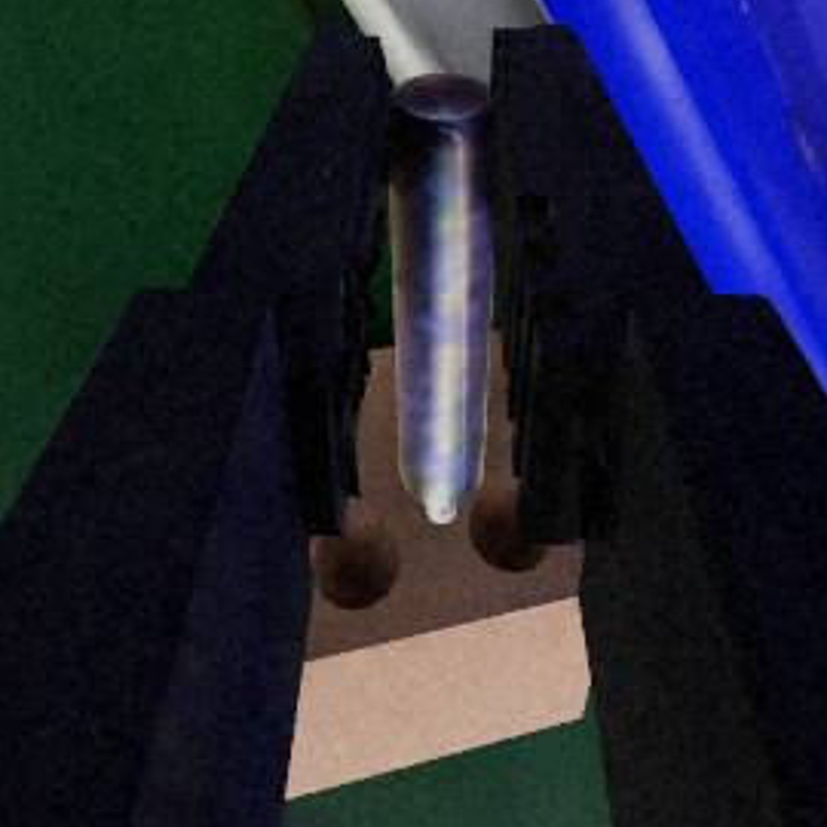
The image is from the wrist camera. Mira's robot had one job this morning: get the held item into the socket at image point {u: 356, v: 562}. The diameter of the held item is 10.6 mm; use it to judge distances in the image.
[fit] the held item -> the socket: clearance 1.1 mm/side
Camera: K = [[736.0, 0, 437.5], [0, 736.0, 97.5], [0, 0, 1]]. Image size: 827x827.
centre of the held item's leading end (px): [441, 514]
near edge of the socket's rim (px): [355, 610]
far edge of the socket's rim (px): [358, 518]
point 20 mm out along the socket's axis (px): [351, 476]
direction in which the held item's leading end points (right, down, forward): [0.00, 0.87, 0.49]
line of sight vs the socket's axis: 29°
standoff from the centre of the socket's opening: 14.2 mm
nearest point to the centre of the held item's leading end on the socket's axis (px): [353, 502]
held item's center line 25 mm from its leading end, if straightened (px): [445, 388]
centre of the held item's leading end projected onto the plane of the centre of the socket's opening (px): [439, 573]
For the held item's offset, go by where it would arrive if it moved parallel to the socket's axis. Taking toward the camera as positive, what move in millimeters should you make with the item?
-2.3 mm
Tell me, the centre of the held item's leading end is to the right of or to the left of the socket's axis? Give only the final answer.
right
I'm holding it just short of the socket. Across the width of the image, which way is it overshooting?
To the right.
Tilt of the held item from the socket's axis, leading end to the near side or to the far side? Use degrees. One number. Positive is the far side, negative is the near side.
1
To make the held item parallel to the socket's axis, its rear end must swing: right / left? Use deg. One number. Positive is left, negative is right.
-1
